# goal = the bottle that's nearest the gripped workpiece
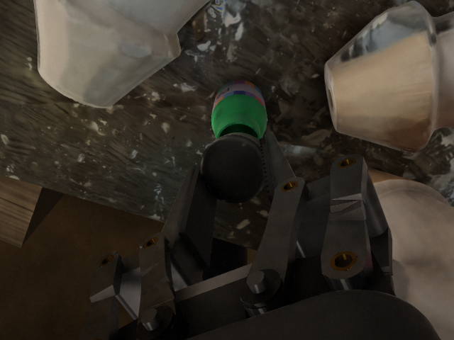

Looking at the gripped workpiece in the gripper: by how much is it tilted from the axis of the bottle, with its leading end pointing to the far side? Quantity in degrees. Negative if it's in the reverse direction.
19
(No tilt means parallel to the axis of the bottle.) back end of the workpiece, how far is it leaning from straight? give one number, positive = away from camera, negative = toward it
-19°
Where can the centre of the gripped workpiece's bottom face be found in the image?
[238, 165]
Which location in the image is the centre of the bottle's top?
[238, 143]
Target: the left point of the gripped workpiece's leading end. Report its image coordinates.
[206, 163]
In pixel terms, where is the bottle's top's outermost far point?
[238, 163]
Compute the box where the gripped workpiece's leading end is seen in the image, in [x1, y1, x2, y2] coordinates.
[206, 132, 270, 196]
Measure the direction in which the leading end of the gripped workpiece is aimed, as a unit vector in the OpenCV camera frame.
[0.18, -0.15, 0.97]
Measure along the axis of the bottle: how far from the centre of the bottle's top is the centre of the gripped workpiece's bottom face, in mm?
29.7 mm
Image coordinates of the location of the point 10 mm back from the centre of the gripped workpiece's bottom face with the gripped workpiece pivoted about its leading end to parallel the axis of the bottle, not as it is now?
[238, 173]
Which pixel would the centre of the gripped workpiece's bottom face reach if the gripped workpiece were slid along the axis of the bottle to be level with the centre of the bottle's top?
[238, 143]
